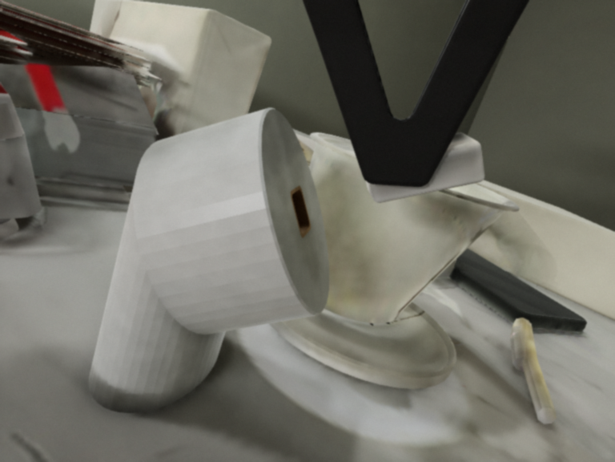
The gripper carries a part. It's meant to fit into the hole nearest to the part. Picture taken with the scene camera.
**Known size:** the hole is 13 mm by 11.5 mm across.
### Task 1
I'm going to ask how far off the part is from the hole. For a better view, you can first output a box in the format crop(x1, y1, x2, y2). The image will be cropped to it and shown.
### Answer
crop(210, 90, 530, 410)
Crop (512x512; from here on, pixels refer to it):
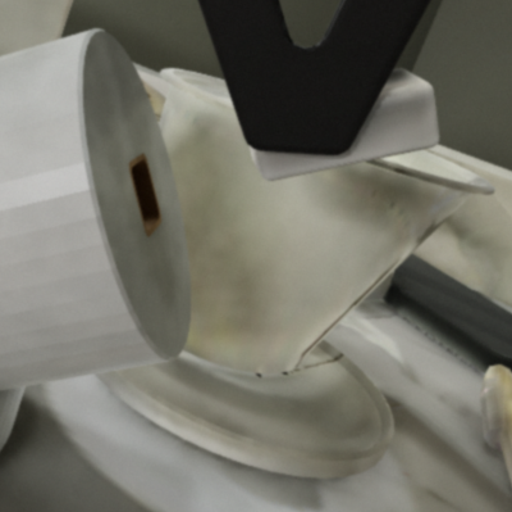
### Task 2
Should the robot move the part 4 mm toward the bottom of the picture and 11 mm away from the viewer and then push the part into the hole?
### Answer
Not yet. Roll the part 12.7° clockwise, as seen from its rear end. Then make that move, and guide it straight in.
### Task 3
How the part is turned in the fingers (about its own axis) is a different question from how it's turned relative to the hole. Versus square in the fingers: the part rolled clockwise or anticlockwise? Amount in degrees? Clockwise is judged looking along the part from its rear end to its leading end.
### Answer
anticlockwise, 11.1°
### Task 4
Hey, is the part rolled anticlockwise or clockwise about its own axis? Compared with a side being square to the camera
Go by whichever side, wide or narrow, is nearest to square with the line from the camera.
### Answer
anticlockwise
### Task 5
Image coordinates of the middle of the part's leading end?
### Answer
[247, 145]
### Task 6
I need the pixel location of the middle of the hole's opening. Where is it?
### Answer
[146, 193]
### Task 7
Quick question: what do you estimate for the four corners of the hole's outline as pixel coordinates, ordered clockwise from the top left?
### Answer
[129, 167], [145, 158], [160, 216], [147, 232]
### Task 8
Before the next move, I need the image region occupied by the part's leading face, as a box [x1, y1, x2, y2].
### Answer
[240, 110, 254, 180]
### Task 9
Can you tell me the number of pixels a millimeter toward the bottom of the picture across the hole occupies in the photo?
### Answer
5.6
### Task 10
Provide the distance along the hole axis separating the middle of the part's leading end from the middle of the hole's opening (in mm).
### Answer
20 mm
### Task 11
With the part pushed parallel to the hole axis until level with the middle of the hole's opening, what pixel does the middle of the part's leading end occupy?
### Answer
[125, 174]
